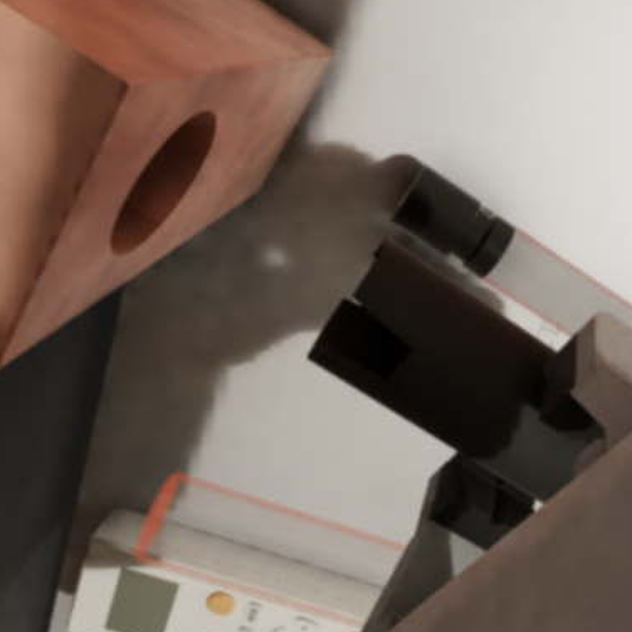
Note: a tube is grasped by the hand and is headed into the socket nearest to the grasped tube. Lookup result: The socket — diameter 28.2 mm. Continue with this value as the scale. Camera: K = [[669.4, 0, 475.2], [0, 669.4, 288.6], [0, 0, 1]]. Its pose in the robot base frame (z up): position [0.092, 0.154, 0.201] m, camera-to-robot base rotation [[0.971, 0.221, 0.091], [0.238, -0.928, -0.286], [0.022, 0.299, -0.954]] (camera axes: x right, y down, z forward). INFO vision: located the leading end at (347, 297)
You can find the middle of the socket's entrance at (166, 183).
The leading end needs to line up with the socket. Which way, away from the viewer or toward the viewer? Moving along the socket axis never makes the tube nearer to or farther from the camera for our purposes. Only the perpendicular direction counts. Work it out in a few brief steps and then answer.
Leading end at (347, 297), socket at (166, 183)
Gap along the axis ≈ 34.9 mm
Pushed straight in, it lands at (171, 189)
Its miss has a component of 6.9 px away from the viewer
Scale that way ≈ 1.63 px/mm
Offset = 6.9 / 1.63 = 4.2 mm
Answer: toward
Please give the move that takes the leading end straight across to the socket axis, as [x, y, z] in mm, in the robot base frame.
[0.7, 1.8, 3.8]
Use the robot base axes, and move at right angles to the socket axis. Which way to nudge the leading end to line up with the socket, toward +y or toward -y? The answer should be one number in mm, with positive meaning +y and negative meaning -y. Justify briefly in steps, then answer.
Move toward the bottom of the picture ≈ -0.4 mm, along [-0.33, -0.88, 0.35]
Move away from the viewer ≈ -4.2 mm, along [-0.12, -0.32, -0.94]
y: -0.4 × -0.88 + -4.2 × -0.32 = 1.7 mm
Answer: 1.7
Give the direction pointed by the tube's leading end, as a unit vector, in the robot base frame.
[-0.93, 0.37, 0.00]
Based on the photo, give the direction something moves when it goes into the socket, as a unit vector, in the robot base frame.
[-0.94, 0.35, 0.00]
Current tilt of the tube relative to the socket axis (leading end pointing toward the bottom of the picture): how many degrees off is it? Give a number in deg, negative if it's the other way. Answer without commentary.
-1
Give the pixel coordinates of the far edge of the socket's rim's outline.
(184, 194)
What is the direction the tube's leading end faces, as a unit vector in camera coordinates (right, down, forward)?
[-0.81, -0.55, -0.19]
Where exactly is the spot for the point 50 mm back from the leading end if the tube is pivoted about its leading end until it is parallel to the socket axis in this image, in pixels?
(569, 433)
